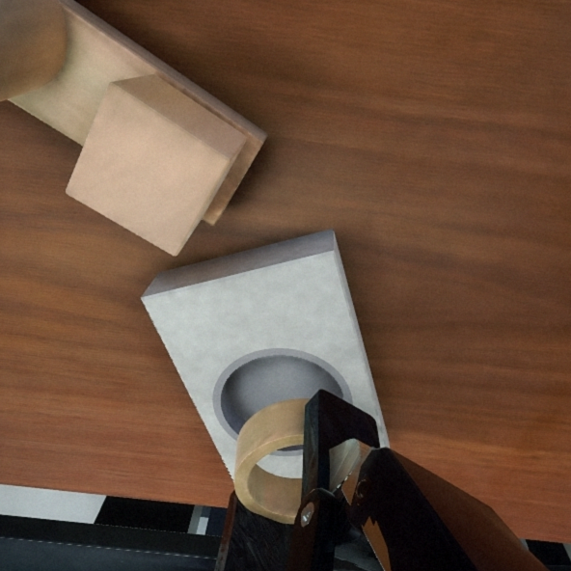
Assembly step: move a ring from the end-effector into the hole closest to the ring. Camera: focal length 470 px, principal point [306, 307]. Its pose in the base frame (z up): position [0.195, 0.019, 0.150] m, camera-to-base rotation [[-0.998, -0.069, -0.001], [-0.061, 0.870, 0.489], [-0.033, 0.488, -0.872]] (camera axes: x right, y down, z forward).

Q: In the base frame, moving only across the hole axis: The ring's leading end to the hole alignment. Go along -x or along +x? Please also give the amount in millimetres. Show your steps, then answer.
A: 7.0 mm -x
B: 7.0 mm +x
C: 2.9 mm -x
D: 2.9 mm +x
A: Move right ≈ -7.0 mm, along [-1.00, 0.02, 0.00]
Move farther from the camera ≈ 1.1 mm, along [0.02, 1.00, 0.00]
x: -7.0 × -1.0 + 1.1 × 0.02 = 7.0 mm
Answer: B
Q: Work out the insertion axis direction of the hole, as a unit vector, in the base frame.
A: [0.00, 0.00, -1.00]
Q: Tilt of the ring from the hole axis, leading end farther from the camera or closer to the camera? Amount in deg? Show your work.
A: Leading end at [299, 443]
10 mm back along its center line: [301, 468]
If it were straight, that would be at [298, 468]
The difference has a component of 0.8 px farther from the camera
At about 2.3 px/mm, that's 0.8 / 2.3 = 0.3 mm
Its back end leans asin(0.3 / 10) = 2° that way, so its leading end points closer to the camera
Answer: Closer, 2°
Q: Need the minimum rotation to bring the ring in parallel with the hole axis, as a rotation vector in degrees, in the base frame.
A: [2, 6, 0]
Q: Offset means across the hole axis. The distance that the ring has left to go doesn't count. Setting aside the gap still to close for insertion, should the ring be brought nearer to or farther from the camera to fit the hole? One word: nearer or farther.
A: farther
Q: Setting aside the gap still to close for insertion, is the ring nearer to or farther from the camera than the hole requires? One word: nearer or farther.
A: nearer
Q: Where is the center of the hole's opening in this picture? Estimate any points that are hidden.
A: [282, 406]
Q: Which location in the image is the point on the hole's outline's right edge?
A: [344, 411]
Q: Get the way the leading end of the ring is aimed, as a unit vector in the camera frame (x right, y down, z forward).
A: [-0.07, -0.52, 0.85]
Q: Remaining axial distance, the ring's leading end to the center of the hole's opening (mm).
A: 18.6 mm
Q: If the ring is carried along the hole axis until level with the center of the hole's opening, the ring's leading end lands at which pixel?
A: [302, 405]
